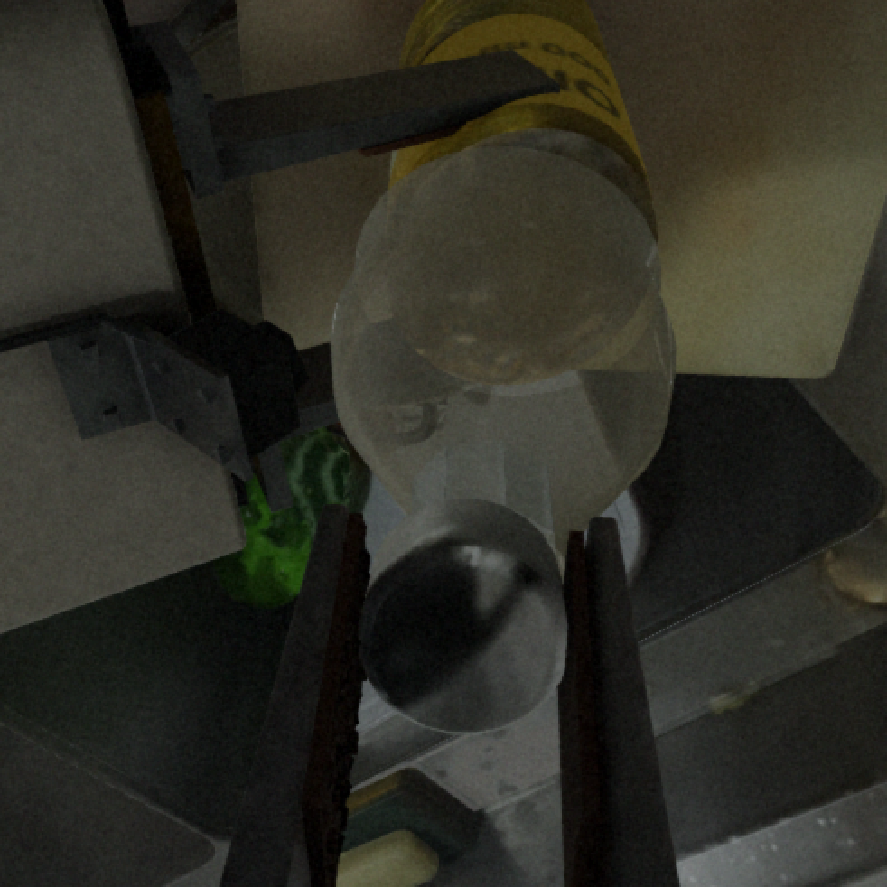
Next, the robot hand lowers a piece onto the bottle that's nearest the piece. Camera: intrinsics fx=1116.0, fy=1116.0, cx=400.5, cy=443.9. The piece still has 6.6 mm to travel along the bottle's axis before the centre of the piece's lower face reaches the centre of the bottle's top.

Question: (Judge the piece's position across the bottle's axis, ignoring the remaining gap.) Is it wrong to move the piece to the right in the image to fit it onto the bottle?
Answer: No
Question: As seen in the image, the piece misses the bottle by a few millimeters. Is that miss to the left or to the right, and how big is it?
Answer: To the left, 3.0 mm
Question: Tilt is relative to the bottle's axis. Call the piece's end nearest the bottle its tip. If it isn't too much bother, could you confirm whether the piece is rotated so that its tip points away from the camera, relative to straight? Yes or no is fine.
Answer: Yes
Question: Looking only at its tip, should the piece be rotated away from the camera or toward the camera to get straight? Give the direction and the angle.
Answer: Toward the camera, 22°
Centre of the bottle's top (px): (484, 560)
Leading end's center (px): (465, 587)
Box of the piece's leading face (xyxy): [370, 498, 561, 672]
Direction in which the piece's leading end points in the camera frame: [0.07, -0.31, 0.95]
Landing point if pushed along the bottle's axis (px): (465, 557)
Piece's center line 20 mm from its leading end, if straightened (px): (464, 691)
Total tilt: 22 degrees
